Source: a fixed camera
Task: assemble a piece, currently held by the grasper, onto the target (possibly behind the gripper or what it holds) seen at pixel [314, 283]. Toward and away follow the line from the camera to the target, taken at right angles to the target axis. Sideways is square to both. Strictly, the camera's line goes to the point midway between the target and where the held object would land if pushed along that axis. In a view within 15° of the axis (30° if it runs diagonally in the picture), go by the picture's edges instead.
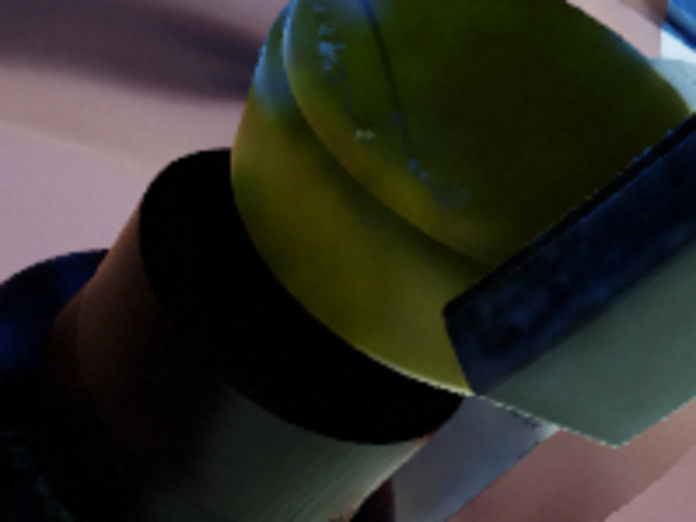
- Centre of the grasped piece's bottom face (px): (451, 211)
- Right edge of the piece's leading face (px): (642, 331)
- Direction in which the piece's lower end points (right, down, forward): [-0.32, 0.80, 0.51]
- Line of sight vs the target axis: 54°
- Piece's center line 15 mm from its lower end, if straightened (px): (554, 84)
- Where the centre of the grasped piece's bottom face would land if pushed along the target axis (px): (403, 268)
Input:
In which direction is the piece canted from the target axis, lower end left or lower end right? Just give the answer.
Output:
Right
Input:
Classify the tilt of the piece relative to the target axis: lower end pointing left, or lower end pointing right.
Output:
Right
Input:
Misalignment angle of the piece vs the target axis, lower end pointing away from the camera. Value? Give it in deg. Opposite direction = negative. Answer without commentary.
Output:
+9
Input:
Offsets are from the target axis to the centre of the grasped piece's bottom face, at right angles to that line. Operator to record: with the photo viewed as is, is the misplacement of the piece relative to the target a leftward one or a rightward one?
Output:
Rightward
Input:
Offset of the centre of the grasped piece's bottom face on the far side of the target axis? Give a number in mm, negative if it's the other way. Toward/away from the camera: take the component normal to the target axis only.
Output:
+10.3
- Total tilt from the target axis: 12°
